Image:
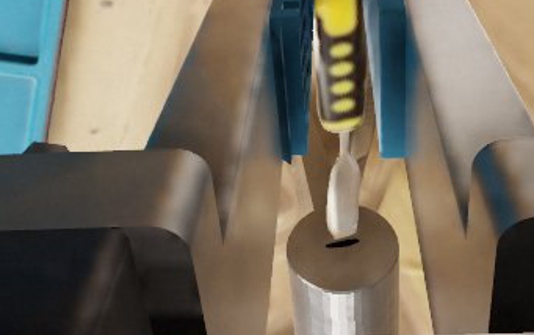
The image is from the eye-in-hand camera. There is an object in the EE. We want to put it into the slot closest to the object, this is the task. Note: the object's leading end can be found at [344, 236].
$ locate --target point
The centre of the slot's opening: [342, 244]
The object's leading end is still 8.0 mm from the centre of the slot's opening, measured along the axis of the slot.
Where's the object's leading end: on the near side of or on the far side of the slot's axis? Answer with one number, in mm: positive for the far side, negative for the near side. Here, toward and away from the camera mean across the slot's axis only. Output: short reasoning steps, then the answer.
Leading end at [344, 236], slot at [342, 244]
Gap along the axis ≈ 8.0 mm
Pushed straight in, it lands at [345, 259]
Its miss has a component of 15.7 px to the near side
Scale that way ≈ 3.09 px/mm
Offset = 15.7 / 3.09 = 5.1 mm
Answer: -5.1
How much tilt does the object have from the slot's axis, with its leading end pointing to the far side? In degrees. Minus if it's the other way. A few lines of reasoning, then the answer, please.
Leading end at [344, 236]
50 mm back along its center line: [337, 70]
If it were straight, that would be at [335, 64]
The difference has a component of 6.0 px to the near side
At about 2.48 px/mm, that's 6.0 / 2.48 = 2.4 mm
Its tail end leans asin(2.4 / 50) = 3° that way, so its leading end points to the far side
Answer: +3
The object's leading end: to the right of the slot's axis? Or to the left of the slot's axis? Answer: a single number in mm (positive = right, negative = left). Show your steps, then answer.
Leading end at [344, 236], slot at [342, 244]
Gap along the axis ≈ 8.0 mm
Pushed straight in, it lands at [345, 259]
Its miss has a component of 2.1 px right
Scale that way ≈ 3.88 px/mm
Offset = 2.1 / 3.88 = 0.5 mm
Answer: +0.5
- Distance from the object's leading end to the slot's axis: 5.1 mm
